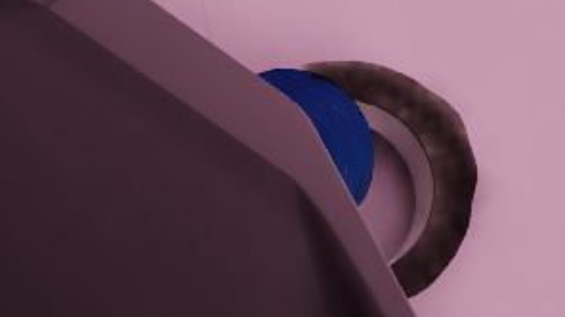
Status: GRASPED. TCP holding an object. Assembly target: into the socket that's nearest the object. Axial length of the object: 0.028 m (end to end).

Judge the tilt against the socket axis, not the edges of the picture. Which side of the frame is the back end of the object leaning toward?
Left
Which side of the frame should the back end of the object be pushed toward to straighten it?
Right
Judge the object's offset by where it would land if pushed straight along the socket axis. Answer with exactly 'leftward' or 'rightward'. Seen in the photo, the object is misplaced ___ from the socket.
leftward
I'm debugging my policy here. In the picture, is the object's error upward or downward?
Upward
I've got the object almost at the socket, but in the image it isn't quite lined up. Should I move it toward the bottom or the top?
bottom
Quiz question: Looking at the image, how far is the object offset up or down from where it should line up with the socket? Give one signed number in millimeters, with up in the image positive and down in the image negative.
+1.5 mm
